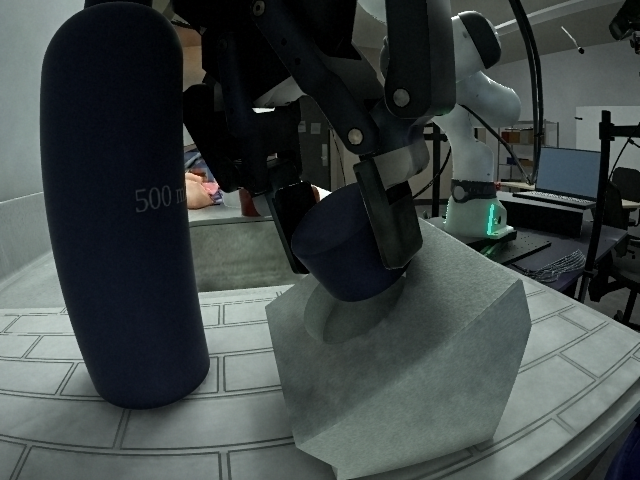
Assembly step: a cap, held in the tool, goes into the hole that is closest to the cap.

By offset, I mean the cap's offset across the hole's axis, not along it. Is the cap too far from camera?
Yes
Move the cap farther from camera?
No
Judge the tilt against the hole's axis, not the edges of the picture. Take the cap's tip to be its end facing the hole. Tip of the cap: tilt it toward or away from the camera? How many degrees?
Toward, 3°
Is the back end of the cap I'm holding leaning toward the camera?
Yes.
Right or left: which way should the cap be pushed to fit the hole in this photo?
It should be pushed to the left.
